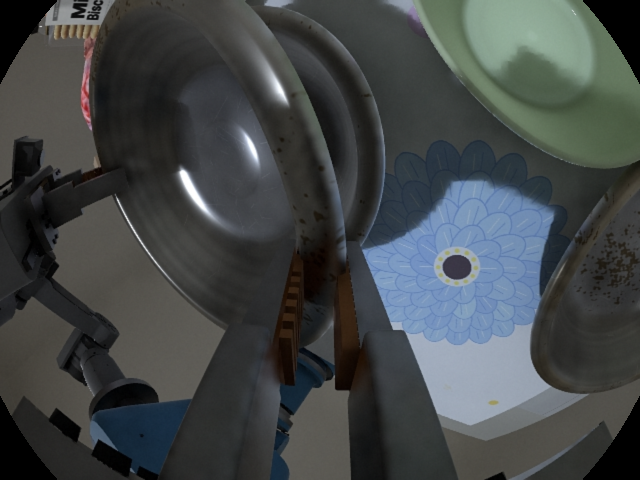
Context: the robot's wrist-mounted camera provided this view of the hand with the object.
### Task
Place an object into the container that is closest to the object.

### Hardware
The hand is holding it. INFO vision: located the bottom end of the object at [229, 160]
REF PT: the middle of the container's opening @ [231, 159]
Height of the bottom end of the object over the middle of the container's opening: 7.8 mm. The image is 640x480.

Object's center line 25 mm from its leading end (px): [194, 177]
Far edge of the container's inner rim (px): [177, 182]
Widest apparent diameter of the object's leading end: 172 px
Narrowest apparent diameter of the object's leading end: 114 px
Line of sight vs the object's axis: 53°
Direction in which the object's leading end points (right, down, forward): [0.48, -0.55, 0.68]
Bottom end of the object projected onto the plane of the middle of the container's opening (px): [238, 156]
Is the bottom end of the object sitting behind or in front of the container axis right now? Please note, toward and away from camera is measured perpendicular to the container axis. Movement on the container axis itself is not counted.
In front
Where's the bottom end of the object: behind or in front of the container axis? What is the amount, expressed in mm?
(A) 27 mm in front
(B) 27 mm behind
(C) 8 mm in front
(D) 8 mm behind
C
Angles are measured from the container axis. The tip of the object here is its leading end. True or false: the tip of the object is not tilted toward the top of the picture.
False
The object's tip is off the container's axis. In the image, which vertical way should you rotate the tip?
Down
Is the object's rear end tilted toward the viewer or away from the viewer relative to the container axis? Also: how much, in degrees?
1° away
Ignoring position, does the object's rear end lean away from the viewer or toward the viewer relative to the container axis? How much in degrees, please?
1° away
